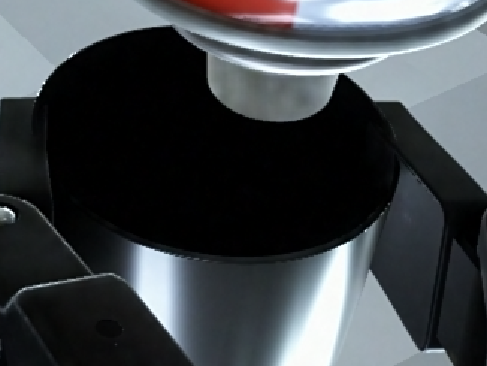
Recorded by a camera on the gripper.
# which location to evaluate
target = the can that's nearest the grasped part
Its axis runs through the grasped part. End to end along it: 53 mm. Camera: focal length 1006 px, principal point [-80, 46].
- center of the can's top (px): [268, 87]
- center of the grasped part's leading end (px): [209, 126]
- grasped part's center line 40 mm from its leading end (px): [181, 302]
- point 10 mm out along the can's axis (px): [259, 140]
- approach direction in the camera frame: [-0.07, -0.81, -0.58]
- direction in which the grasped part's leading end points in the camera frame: [-0.05, -0.80, -0.59]
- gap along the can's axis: 8.8 mm
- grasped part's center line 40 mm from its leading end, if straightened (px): [185, 304]
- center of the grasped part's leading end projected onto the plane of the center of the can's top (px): [215, 79]
